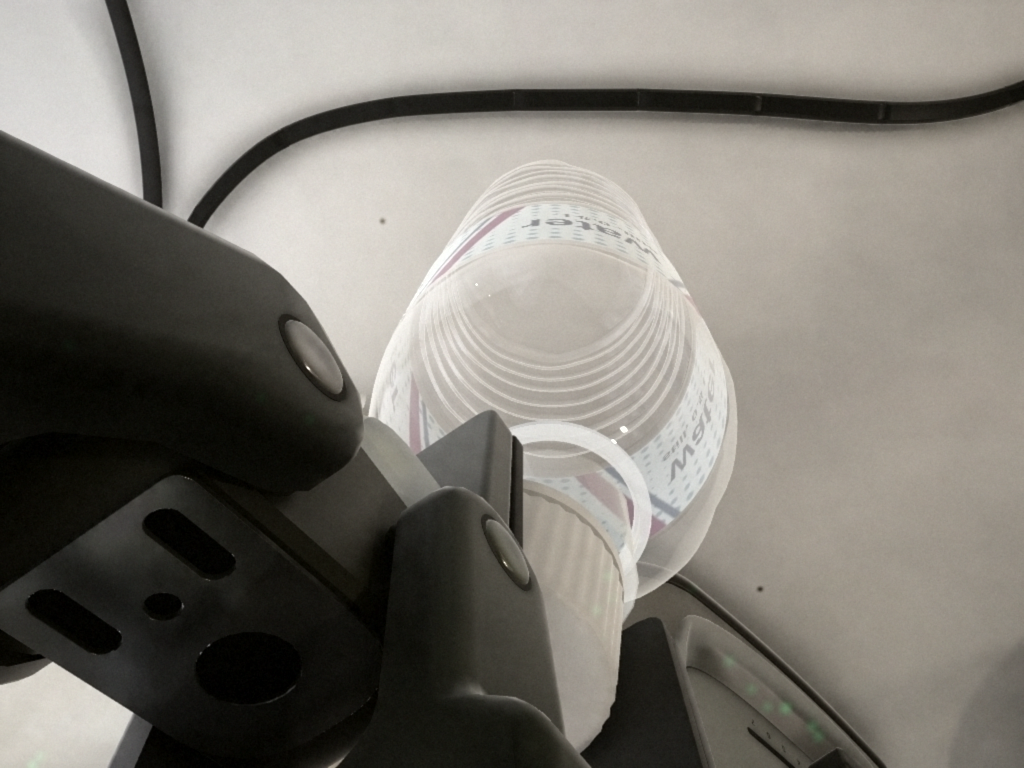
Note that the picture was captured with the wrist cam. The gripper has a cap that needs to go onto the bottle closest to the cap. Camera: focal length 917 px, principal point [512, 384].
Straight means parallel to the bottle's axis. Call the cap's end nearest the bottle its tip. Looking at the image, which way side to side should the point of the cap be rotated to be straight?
Left

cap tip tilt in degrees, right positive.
6

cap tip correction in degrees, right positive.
-6

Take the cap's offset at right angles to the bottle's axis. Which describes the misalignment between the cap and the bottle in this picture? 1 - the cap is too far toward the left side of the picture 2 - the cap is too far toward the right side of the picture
1

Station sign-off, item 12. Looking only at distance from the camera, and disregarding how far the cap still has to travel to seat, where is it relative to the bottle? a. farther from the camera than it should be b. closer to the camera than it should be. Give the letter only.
b

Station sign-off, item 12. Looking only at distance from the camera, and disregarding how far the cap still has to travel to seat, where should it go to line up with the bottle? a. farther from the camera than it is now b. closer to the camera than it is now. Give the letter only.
a

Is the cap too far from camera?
No
